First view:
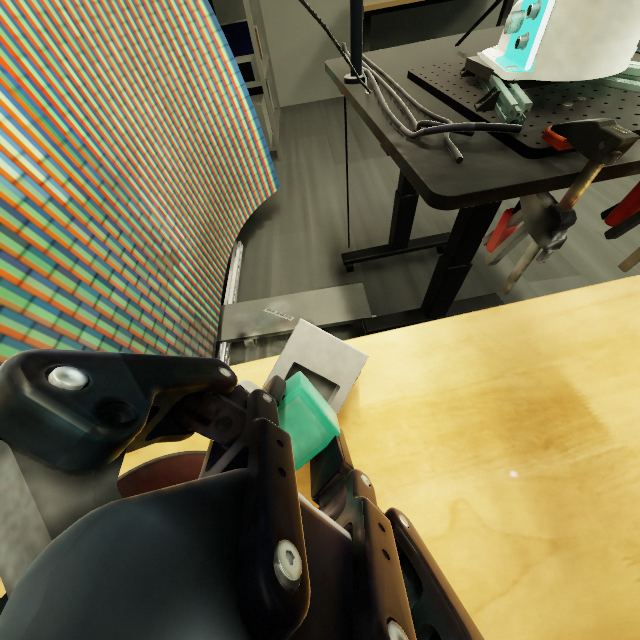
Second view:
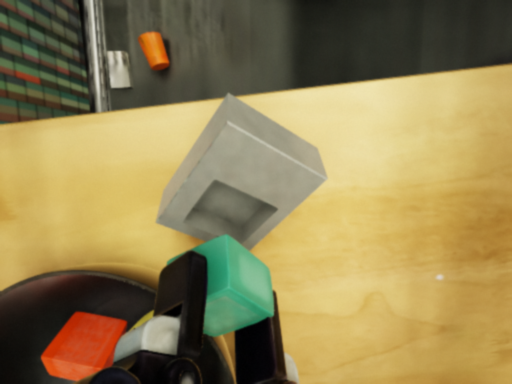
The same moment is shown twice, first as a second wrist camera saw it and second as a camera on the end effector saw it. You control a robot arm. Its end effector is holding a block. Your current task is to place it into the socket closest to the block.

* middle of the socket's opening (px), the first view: (305, 395)
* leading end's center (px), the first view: (296, 408)
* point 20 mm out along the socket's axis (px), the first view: (304, 405)
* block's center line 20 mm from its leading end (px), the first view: (295, 424)
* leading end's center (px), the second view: (219, 263)
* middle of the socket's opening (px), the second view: (229, 215)
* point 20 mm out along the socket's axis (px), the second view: (228, 245)
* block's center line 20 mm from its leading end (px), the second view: (219, 306)
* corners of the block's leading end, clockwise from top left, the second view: (164, 259), (227, 231), (270, 267), (213, 289)
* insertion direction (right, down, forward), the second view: [-0.05, -0.68, 0.73]
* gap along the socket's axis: 32.2 mm
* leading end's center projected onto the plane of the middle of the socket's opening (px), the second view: (221, 212)
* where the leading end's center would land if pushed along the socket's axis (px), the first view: (299, 393)
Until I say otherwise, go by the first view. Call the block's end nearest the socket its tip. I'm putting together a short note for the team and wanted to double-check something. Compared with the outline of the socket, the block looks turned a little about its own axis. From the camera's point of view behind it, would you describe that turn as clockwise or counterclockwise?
Clockwise
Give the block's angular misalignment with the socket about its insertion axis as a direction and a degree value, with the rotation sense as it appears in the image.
clockwise 23 deg
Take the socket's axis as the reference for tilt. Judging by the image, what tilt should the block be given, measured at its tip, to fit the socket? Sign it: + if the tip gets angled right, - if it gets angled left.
2°
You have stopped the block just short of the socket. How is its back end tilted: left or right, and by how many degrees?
Right, 2°
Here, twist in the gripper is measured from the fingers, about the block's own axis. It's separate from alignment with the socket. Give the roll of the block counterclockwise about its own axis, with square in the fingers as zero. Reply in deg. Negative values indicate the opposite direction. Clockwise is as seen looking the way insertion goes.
-10
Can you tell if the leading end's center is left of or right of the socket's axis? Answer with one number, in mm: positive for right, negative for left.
-4.4
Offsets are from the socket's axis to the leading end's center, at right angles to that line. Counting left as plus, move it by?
-4.4 mm
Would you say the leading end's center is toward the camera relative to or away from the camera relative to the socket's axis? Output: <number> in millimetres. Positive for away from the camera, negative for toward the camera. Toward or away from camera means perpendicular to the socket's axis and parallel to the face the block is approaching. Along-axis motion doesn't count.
-1.2
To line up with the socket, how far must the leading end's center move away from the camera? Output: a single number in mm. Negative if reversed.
1.2
